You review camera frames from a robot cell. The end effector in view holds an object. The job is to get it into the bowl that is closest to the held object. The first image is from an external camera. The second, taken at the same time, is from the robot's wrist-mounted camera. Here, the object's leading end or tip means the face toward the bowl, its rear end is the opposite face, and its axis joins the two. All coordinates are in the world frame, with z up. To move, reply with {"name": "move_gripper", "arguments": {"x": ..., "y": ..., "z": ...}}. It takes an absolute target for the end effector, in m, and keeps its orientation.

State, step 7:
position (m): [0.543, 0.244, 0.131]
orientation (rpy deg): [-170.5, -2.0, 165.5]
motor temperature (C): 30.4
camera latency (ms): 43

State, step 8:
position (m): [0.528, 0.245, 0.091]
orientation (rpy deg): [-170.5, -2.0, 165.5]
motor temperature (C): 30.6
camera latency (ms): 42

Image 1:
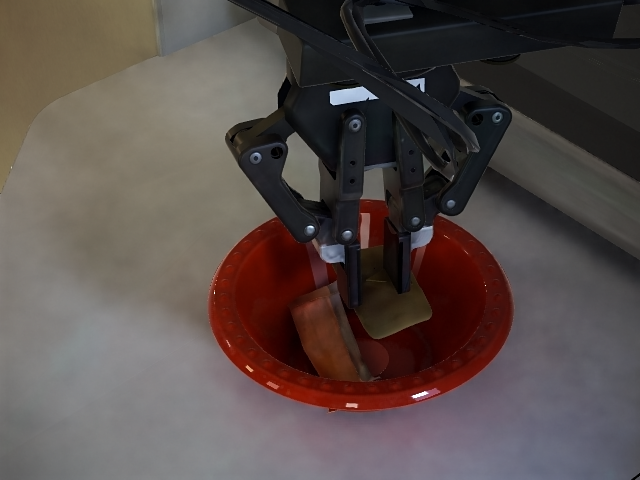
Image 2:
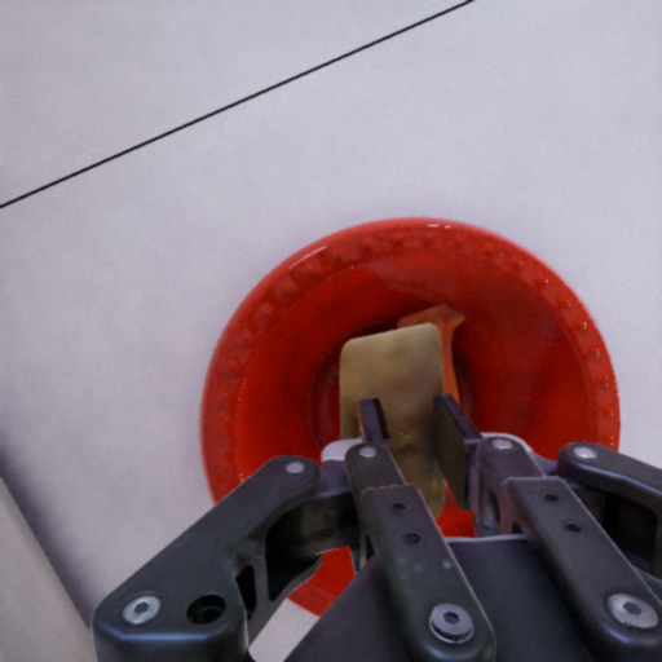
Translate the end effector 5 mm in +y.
{"name": "move_gripper", "arguments": {"x": 0.528, "y": 0.250, "z": 0.091}}
